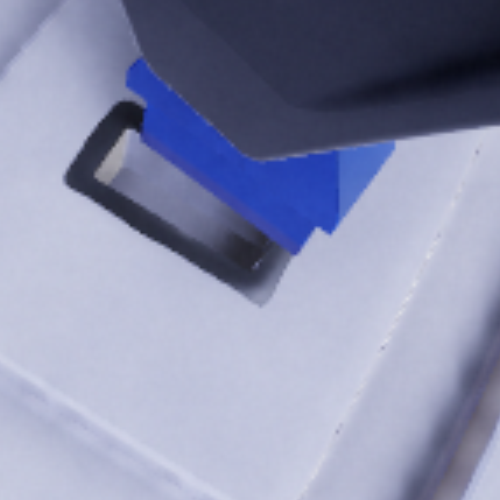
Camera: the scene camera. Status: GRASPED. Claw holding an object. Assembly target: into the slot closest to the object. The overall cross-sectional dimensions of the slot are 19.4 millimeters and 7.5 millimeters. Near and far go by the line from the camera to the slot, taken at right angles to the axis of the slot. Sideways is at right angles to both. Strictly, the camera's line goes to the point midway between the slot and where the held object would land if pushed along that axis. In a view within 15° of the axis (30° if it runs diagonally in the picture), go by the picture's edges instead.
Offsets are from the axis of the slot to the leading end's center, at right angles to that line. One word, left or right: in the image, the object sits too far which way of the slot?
right
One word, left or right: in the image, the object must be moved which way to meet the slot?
left
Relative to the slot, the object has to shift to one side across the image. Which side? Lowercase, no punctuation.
left
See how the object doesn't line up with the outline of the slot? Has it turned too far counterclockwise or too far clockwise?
clockwise
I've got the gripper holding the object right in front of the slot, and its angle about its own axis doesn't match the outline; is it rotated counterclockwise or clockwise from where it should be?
It's rotated 7° clockwise from where it should be.
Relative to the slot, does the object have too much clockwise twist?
Yes.
